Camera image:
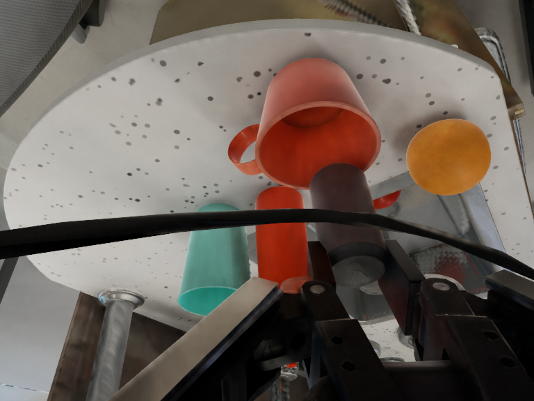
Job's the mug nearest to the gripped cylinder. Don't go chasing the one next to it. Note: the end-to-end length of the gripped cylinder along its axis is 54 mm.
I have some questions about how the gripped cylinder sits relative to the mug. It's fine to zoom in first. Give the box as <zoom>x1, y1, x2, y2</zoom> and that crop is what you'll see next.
<zoom>190, 71, 520, 401</zoom>
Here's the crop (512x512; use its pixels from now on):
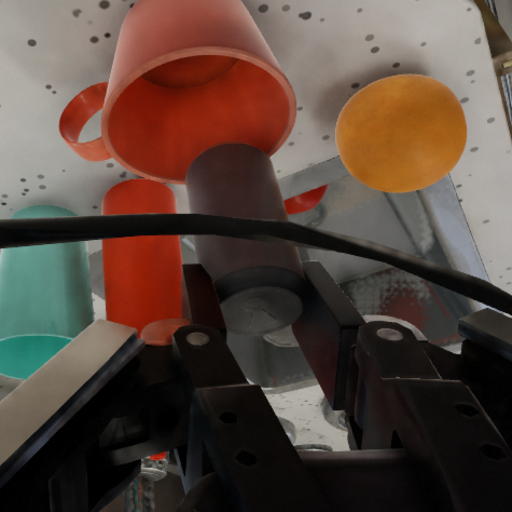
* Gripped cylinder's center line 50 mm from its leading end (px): [255, 299]
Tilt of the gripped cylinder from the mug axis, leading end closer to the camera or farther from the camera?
Farther
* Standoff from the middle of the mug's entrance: 3 mm
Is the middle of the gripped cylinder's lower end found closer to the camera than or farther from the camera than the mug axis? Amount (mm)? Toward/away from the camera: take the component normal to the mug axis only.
Farther, 18 mm
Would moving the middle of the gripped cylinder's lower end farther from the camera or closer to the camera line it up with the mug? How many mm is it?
Closer, 18 mm
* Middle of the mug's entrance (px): [197, 125]
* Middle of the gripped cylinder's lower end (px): [227, 168]
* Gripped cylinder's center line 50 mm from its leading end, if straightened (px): [252, 311]
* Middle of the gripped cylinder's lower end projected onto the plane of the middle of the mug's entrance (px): [225, 160]
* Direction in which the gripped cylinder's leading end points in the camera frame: [-0.02, -0.71, 0.70]
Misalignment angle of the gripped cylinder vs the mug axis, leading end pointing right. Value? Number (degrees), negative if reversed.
-1
